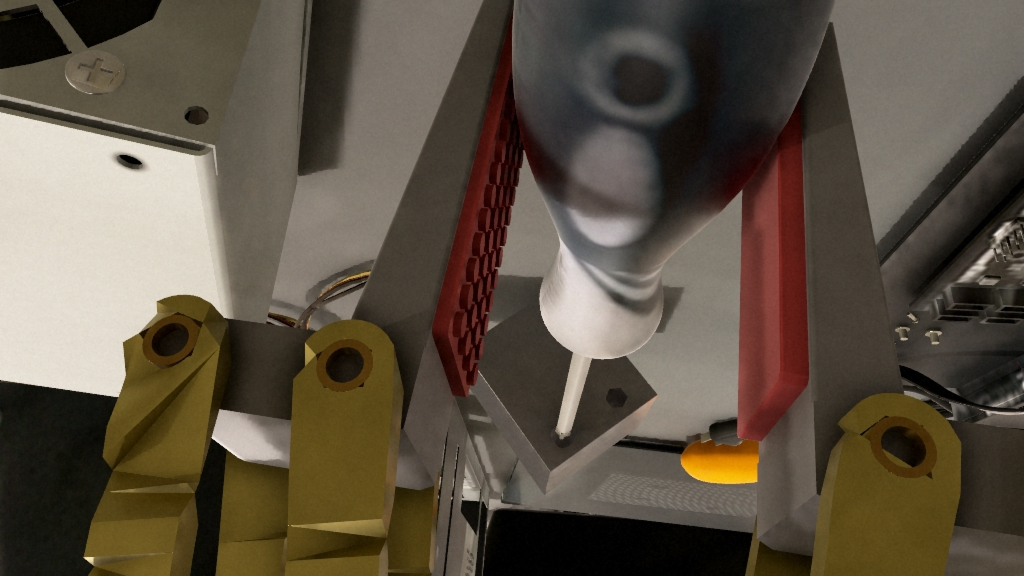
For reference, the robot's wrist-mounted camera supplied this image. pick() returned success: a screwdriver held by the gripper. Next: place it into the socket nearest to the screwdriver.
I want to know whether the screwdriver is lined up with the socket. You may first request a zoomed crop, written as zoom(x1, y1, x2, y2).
zoom(500, 380, 600, 480)
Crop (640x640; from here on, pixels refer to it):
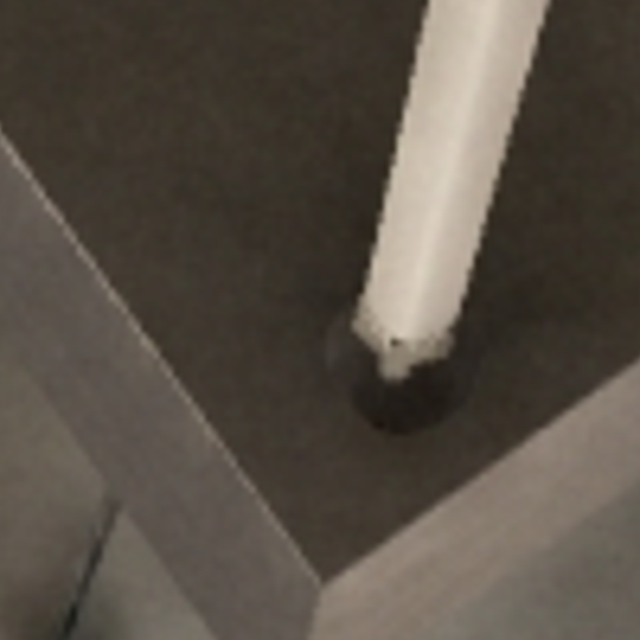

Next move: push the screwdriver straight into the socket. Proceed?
Yes. It's lined up and straight, so push it straight in.

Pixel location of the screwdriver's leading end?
(397,353)

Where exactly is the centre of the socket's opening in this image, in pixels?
(404,355)

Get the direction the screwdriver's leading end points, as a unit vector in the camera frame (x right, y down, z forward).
[0.00, 0.44, 0.90]

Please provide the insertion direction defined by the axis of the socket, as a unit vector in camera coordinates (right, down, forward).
[0.00, 0.44, 0.90]

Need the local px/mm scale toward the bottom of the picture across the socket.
15.9

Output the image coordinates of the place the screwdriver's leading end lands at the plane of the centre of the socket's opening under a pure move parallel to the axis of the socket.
(396,356)

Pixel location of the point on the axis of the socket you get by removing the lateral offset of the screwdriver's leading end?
(405,352)

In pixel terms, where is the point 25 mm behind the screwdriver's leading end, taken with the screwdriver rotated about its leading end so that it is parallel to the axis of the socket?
(426,243)

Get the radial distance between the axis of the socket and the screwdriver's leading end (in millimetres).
1
